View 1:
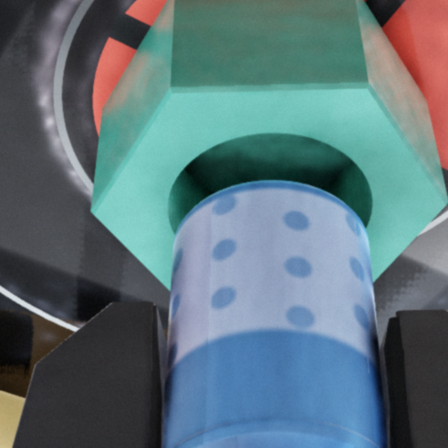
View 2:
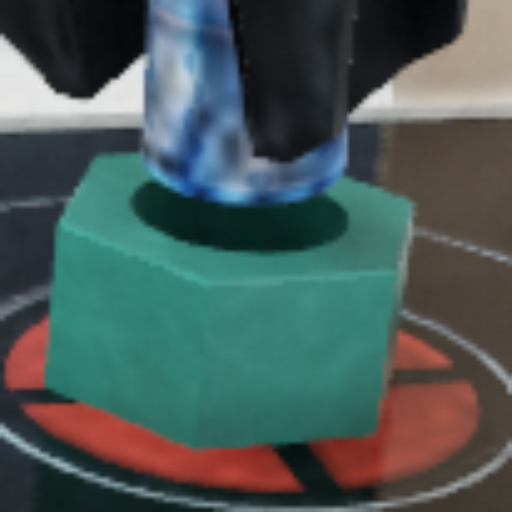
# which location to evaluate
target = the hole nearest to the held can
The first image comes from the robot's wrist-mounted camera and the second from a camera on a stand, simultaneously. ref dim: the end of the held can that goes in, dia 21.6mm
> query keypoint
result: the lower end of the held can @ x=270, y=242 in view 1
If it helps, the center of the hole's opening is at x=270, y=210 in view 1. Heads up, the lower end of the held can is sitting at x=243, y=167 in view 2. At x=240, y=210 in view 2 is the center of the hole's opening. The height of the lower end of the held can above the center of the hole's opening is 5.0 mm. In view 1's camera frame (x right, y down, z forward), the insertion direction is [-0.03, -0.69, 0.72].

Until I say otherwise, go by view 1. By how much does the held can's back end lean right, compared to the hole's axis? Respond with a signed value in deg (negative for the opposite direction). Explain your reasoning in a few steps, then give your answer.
Leading end at x=270, y=242
20 mm back along its center line: x=273, y=397
If it were straight, that would be at x=278, y=391
The difference has a component of 4.9 px left
At about 10.14 px/mm, that's 4.9 / 10.14 = 0.5 mm
Its back end leans asin(0.5 / 20) = 1° that way, so its leading end points right
Answer: -1

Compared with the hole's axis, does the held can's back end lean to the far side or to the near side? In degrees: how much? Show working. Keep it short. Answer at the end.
If it were straight, the held can would be seen about 47° from end-on
It's seen about 50° from end-on
Its back end leans 50 - 47 = 3° to the far side, so its leading end points to the near side
Answer: far side, 3 degrees

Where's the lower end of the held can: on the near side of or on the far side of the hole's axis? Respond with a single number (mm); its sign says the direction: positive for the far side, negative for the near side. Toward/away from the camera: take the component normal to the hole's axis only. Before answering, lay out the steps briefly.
View 1: leading end at x=270, y=242, hole at x=270, y=210
View 2: leading end at x=243, y=167, hole at x=240, y=210
Let g be the gap along the axis, d the offset away from view 1's camera, and s the offset to the right in view 1
s ≈ -0.1 mm
In view 1 it looks 3.6 mm out along the axis: 0.71 g + 0.71 d = 3.6
In view 2 it looks 4.6 mm out along the axis: 0.93 g - 0.31 d - 0.21 s = 4.6
Solving: g = 5.0 mm, d = 0.1 mm
Answer: +0.1

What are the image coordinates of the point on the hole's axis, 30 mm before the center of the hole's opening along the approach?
x=281, y=433

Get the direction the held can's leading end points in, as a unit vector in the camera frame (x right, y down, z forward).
[0.00, -0.73, 0.68]

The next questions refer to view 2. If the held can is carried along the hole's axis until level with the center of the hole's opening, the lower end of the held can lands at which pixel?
x=238, y=210

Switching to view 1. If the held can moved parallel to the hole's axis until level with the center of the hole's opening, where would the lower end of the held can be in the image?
x=269, y=211
